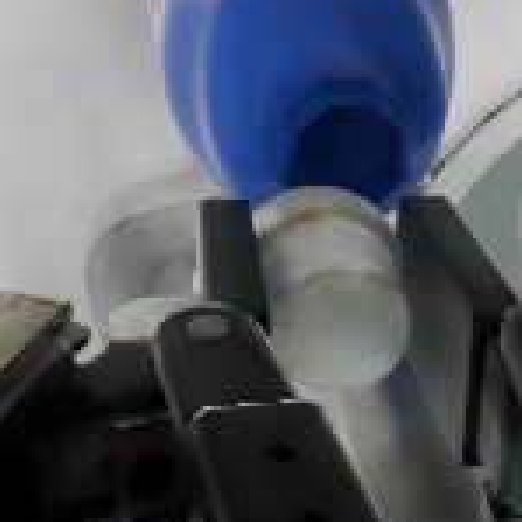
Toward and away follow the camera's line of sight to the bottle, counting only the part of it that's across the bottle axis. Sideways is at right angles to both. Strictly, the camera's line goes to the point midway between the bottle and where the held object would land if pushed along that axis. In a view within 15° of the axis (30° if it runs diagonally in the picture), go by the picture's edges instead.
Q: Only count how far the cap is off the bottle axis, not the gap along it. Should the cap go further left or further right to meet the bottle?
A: right

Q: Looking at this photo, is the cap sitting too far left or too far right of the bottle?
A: It's sitting too far left.

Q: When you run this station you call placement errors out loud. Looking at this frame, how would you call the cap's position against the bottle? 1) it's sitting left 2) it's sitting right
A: 1

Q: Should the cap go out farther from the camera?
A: No

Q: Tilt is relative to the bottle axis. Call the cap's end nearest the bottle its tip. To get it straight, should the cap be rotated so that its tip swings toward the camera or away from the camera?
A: Toward the camera

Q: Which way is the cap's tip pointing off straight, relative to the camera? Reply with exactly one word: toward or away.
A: away
